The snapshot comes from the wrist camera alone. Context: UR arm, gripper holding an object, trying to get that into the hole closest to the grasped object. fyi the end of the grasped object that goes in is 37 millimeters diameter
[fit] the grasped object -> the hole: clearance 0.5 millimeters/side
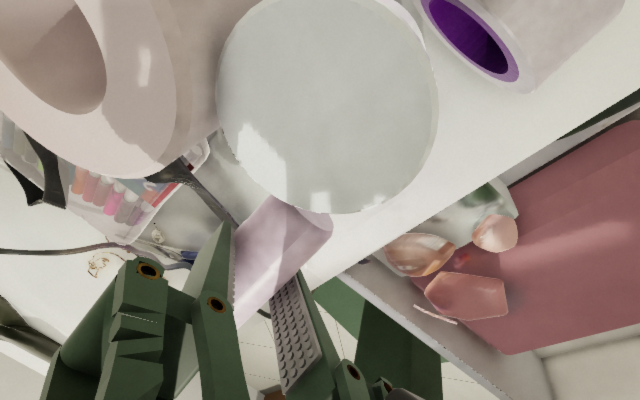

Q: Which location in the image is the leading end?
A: [309, 206]
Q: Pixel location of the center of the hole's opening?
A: [466, 38]
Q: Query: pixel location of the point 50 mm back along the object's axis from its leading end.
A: [248, 269]
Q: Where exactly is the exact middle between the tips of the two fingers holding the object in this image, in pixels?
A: [251, 262]
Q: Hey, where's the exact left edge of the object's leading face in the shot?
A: [284, 182]
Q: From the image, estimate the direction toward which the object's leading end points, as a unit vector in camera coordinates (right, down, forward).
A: [0.67, -0.69, -0.28]
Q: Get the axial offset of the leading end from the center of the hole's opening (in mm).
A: 93.7 mm
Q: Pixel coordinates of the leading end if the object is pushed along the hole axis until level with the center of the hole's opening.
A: [465, 39]
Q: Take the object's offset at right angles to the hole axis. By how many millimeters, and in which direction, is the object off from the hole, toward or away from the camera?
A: 2.0 mm away from the camera
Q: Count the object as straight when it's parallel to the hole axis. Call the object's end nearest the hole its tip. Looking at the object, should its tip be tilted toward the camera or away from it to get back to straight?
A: toward
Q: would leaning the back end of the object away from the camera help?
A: yes
